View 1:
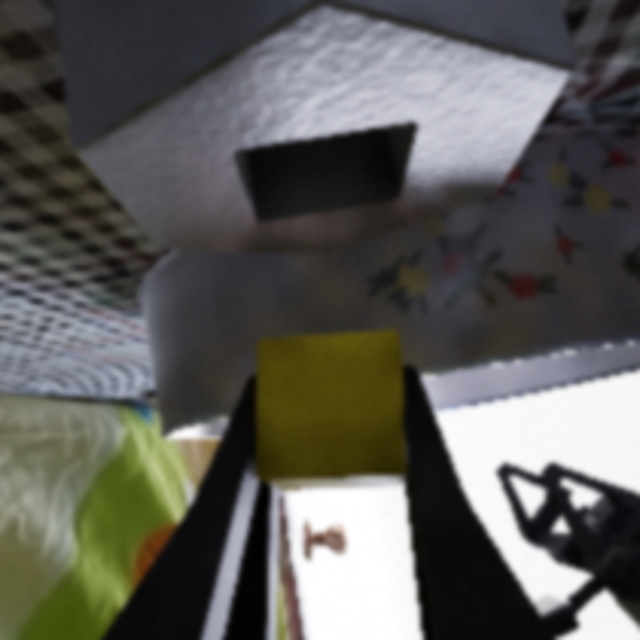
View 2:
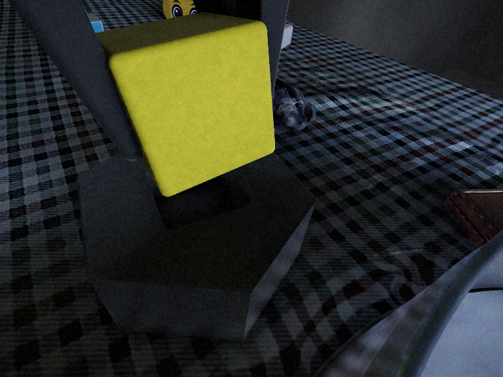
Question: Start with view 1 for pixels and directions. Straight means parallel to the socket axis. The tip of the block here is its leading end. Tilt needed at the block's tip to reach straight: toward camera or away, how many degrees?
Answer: Toward, 8.8°

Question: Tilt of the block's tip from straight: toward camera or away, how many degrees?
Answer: Away, 8.8°

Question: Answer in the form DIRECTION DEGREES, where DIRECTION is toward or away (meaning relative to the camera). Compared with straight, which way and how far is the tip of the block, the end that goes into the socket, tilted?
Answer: away 8.8

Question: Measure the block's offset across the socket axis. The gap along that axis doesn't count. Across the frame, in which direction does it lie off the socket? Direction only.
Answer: left

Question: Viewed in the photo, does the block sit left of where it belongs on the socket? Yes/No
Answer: Yes

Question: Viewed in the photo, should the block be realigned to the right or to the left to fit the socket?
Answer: Right

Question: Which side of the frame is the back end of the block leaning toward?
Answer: Left

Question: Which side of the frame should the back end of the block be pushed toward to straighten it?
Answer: Right

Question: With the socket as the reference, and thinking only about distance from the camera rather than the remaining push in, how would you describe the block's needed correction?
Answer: Closer to the camera

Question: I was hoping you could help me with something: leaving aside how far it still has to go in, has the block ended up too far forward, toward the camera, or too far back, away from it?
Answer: back

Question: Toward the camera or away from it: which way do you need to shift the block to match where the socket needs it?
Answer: Toward
